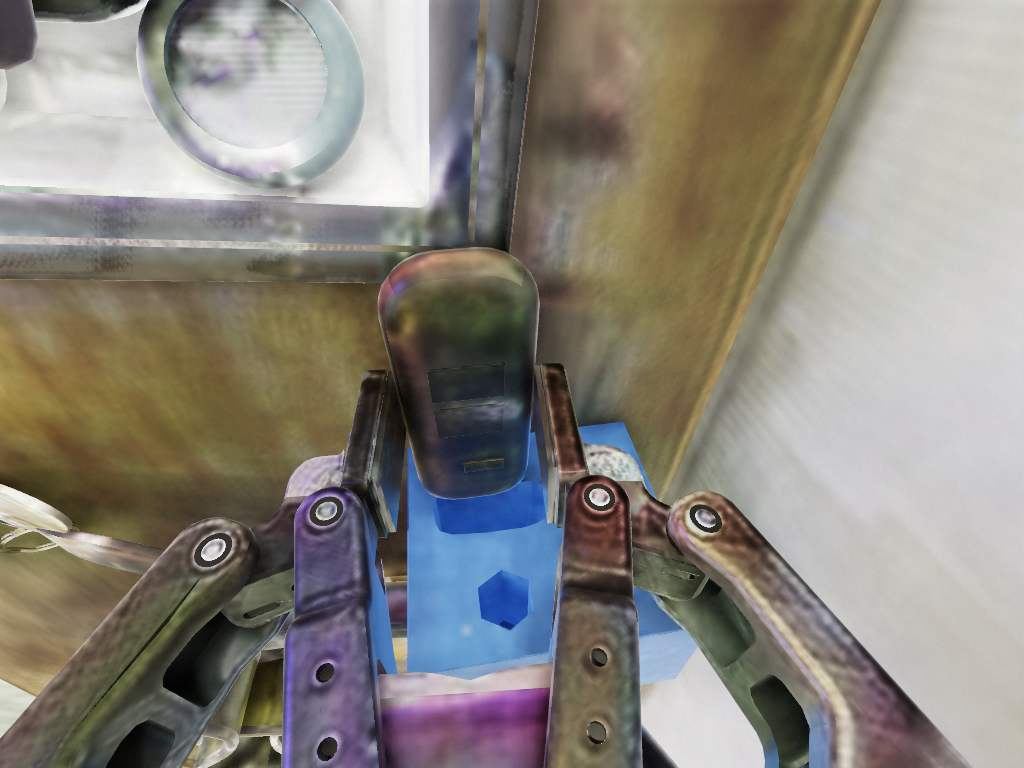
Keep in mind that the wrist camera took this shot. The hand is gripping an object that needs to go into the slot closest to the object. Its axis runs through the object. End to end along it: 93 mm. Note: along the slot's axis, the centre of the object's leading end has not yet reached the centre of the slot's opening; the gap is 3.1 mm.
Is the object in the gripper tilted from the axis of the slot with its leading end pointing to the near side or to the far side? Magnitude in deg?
far side, 6 deg

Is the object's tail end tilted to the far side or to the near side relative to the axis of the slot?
near side
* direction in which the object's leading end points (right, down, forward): [-0.01, 0.66, 0.75]

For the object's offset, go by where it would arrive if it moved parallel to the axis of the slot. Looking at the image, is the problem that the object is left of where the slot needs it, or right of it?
It's left of it.

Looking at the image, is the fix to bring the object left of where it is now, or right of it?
The fix is to bring it right.
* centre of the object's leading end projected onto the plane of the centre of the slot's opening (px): [475, 491]
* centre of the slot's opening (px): [492, 507]

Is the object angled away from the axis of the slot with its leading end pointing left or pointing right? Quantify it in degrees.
0 deg

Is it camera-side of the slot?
No.

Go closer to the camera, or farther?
Closer.
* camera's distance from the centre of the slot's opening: 17.3 cm
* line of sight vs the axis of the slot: 33 deg
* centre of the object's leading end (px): [475, 486]
